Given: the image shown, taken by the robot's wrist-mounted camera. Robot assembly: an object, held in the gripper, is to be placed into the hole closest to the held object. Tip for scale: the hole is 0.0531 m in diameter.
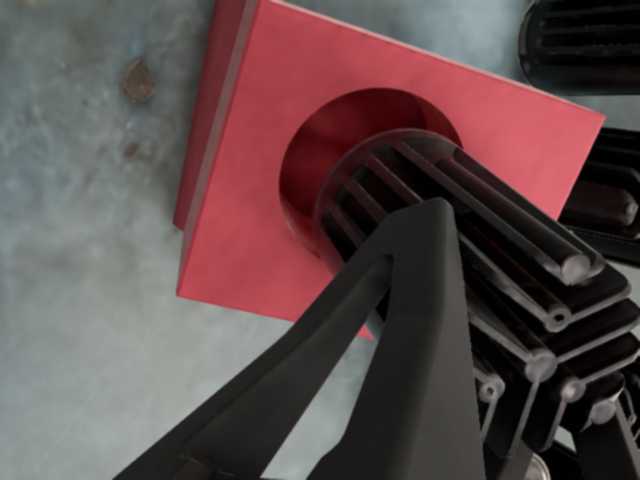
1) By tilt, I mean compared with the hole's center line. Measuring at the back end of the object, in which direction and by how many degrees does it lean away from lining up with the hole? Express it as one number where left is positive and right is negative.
-5°

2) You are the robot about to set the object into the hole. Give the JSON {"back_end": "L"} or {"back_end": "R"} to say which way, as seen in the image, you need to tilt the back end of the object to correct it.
{"back_end": "L"}

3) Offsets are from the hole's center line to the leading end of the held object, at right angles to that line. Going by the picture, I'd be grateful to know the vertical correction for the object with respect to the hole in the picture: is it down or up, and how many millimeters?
Up, 8.0 mm

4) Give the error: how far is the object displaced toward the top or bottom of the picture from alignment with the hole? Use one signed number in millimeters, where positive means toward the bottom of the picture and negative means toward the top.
+8.0 mm

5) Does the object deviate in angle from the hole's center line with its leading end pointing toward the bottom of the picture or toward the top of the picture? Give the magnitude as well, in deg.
1 degree up

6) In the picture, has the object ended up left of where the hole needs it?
No

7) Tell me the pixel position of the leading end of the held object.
(398, 215)

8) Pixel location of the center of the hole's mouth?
(374, 184)

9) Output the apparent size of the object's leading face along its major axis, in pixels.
179

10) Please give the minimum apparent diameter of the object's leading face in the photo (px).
154

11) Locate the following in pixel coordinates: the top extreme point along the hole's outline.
(377, 87)

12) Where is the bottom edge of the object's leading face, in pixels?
(393, 293)

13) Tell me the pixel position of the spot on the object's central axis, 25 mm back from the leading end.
(432, 251)

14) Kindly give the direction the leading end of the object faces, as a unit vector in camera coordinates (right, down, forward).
[-0.23, -0.39, 0.89]

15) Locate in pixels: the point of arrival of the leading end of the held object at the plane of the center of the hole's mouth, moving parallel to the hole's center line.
(394, 210)

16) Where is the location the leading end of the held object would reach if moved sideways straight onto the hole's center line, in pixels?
(377, 188)
